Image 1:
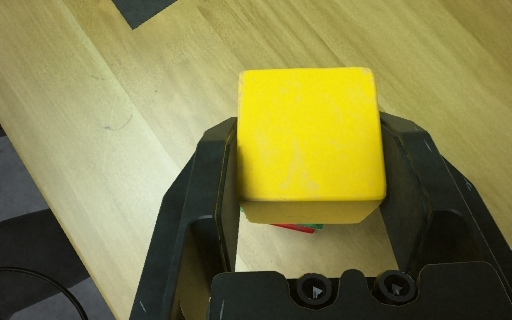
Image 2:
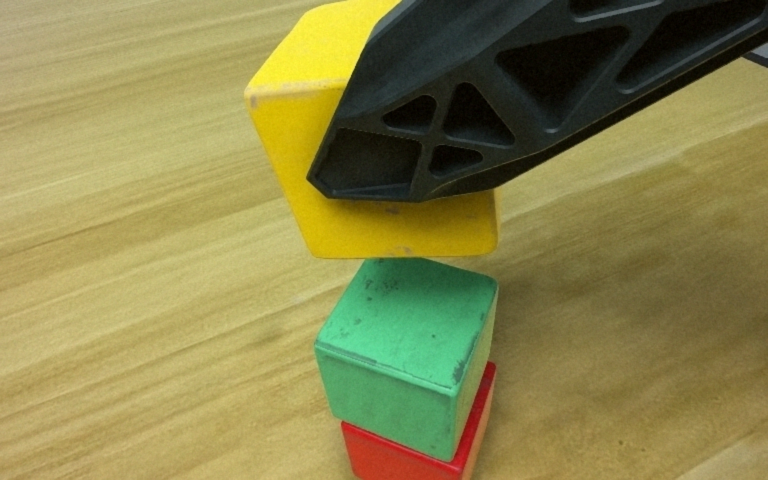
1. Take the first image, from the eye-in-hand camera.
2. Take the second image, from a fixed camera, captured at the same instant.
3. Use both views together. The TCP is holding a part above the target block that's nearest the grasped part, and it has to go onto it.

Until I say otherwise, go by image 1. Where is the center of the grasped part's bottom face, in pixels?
(301, 171)

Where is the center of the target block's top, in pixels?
(289, 178)

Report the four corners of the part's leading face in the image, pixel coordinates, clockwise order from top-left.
(249, 123), (351, 121), (360, 224), (248, 224)

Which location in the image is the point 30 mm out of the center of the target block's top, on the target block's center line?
(288, 169)

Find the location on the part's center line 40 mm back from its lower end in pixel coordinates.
(308, 129)

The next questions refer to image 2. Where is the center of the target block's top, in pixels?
(409, 308)

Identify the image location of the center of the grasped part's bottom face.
(414, 200)

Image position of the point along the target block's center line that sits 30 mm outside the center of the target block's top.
(405, 228)

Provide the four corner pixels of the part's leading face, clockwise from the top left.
(352, 157), (504, 146), (499, 260), (309, 262)

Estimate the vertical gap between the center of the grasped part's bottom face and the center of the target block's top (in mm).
35 mm

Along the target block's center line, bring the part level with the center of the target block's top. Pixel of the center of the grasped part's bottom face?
(417, 295)

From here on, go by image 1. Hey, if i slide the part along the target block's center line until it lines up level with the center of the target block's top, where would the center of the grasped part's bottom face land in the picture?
(299, 181)

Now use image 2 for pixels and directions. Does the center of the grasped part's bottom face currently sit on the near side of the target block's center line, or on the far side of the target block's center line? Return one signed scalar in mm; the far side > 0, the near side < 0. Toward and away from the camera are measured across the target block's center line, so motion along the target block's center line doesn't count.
5

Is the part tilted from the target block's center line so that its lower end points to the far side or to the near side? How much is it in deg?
near side, 2.8°

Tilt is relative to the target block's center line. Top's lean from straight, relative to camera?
2.8° away from the camera.

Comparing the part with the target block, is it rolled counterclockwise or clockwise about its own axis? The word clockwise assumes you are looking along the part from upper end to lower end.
counterclockwise

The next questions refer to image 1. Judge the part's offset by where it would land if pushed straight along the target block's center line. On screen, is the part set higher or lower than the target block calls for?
lower

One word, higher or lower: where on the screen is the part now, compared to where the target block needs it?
lower

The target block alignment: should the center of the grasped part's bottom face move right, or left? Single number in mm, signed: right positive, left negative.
-5
